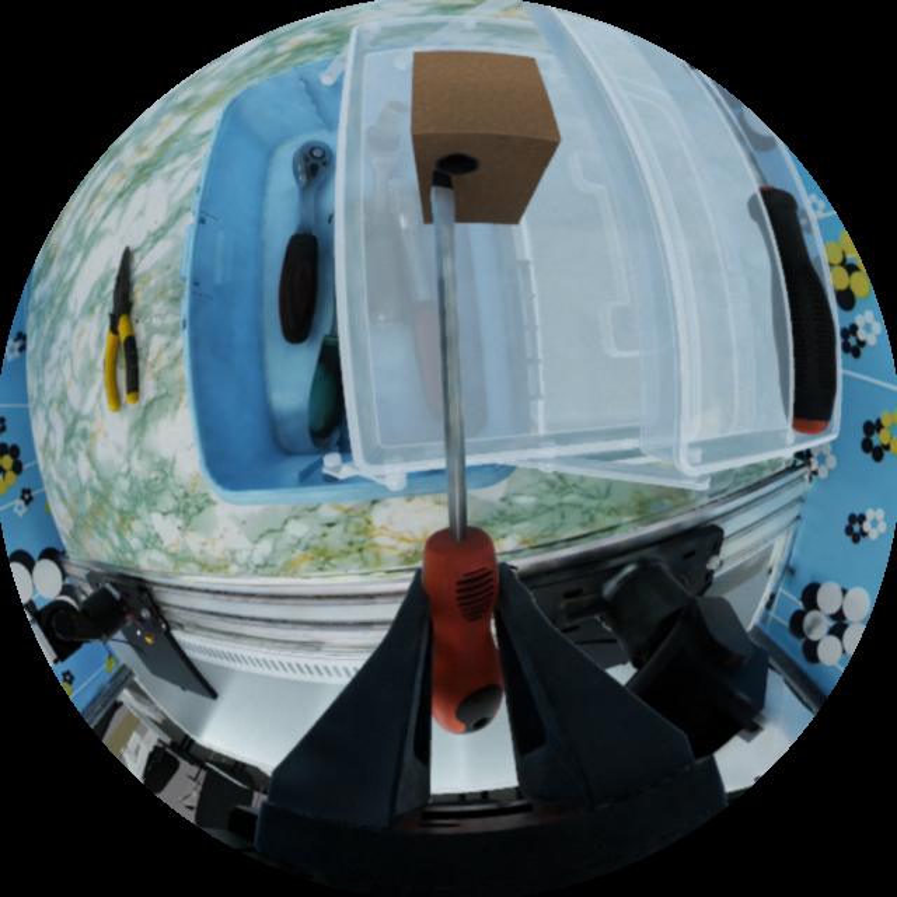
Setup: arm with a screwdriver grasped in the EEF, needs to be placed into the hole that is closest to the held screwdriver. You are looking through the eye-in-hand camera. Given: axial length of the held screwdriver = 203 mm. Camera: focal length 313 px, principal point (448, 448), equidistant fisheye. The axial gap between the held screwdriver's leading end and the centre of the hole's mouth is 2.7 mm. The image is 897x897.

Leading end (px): (441, 172)
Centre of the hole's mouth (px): (457, 165)
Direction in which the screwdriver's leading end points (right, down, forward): [-0.04, -0.97, -0.23]
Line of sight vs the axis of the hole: 51°
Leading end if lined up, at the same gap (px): (458, 171)
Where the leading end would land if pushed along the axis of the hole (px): (441, 166)
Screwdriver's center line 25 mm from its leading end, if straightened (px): (444, 248)

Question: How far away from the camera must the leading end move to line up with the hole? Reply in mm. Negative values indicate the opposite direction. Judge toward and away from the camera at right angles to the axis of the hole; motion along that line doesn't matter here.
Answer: -0.1

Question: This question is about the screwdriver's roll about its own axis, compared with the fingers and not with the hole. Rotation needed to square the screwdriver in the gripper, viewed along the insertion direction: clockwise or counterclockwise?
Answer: Counterclockwise

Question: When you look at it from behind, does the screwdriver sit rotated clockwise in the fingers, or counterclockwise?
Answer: clockwise

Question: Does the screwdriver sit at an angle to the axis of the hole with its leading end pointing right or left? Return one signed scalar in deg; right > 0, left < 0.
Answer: 0

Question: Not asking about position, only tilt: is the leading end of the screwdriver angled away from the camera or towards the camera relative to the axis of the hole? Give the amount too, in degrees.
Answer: 1° towards

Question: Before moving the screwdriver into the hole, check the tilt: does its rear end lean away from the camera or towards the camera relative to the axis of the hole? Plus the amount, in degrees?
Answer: 1° away

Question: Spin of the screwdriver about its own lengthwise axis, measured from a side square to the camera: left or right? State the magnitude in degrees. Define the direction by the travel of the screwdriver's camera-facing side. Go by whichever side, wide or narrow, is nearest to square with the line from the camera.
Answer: 26° right
